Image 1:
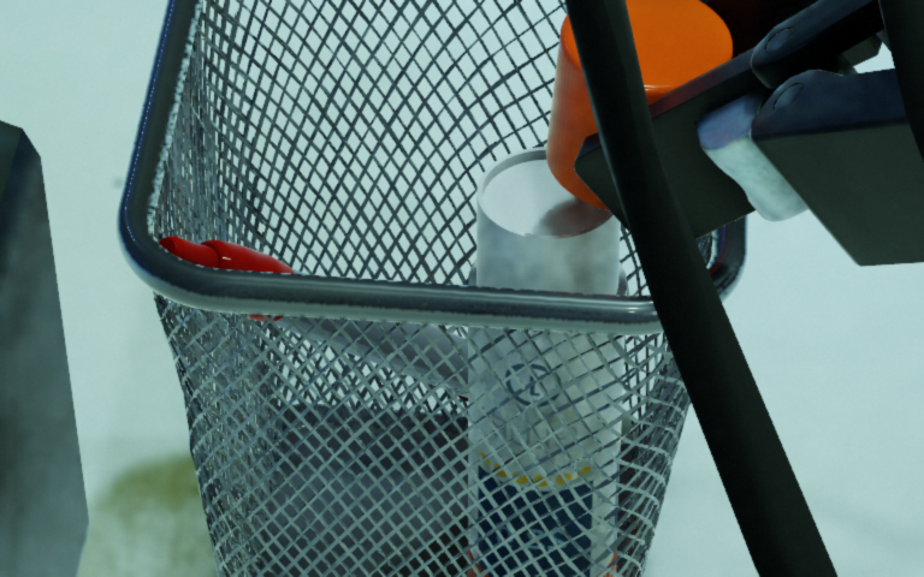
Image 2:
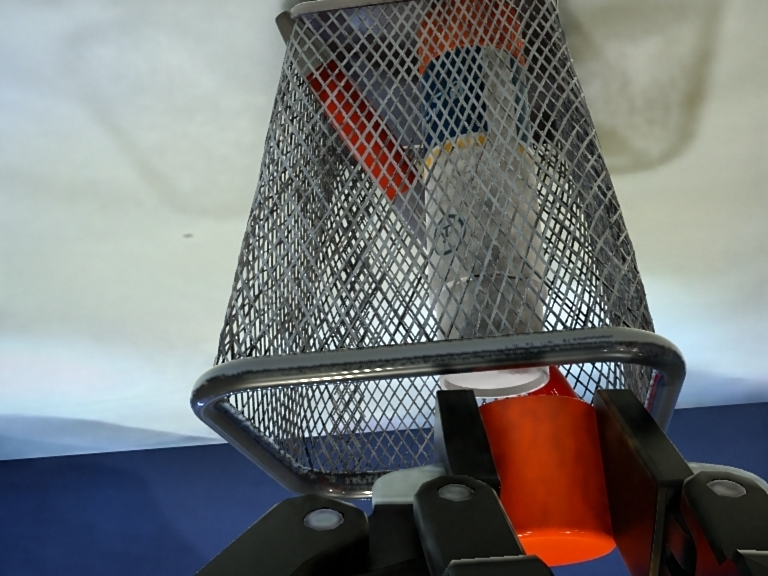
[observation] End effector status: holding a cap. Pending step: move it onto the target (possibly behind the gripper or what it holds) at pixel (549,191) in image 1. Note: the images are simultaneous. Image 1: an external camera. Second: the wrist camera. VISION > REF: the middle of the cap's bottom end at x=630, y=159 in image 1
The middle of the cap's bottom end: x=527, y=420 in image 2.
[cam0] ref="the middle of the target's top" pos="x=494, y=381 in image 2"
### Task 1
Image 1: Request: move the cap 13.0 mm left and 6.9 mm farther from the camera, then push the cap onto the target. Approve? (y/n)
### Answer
No. Swing the cap's tail end 4° left, pivoting on its leading end. Then make that move, and push it straight on.
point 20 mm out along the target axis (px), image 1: x=551, y=95
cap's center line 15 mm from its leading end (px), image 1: x=640, y=86
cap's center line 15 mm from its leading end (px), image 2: x=536, y=496
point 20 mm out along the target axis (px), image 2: x=501, y=473
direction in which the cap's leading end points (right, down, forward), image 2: [-0.02, -0.87, 0.49]
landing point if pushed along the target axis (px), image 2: x=522, y=357
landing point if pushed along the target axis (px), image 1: x=627, y=222
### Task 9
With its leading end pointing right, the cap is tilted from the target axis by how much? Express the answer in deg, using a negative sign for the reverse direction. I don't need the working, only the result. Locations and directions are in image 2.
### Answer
-1
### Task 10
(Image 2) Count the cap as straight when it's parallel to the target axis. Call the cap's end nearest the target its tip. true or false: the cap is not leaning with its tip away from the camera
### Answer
false
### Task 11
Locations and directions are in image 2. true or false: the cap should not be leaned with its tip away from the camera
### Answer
true
